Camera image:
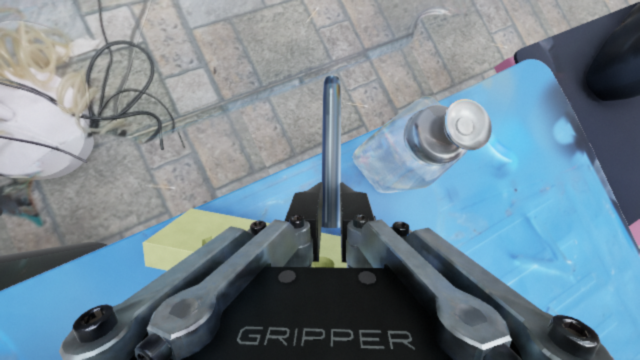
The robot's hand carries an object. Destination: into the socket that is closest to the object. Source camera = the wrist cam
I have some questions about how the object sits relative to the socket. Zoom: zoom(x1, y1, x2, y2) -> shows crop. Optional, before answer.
zoom(230, 130, 380, 280)
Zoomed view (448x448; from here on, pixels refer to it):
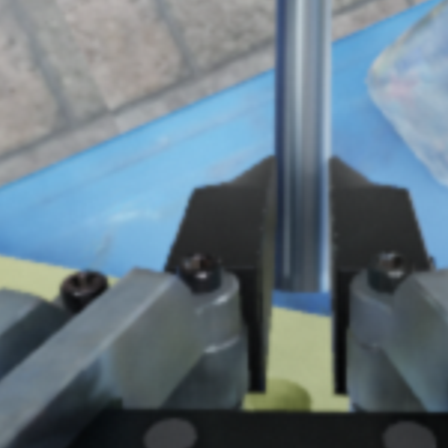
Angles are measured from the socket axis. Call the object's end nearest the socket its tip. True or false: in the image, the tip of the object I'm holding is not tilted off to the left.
True
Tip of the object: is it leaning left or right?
Right.
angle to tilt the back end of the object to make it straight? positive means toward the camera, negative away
+22°
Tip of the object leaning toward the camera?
Yes
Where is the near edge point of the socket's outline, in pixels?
(276, 420)
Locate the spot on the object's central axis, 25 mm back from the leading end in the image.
(302, 164)
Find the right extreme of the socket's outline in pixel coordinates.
(312, 405)
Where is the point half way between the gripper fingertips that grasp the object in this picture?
(302, 163)
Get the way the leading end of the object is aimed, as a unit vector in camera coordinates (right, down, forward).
[-0.01, 1.00, -0.05]
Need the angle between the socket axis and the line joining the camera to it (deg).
52
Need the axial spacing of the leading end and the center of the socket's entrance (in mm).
27
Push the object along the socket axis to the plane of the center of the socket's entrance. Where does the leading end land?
(281, 399)
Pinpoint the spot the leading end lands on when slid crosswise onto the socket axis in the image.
(299, 288)
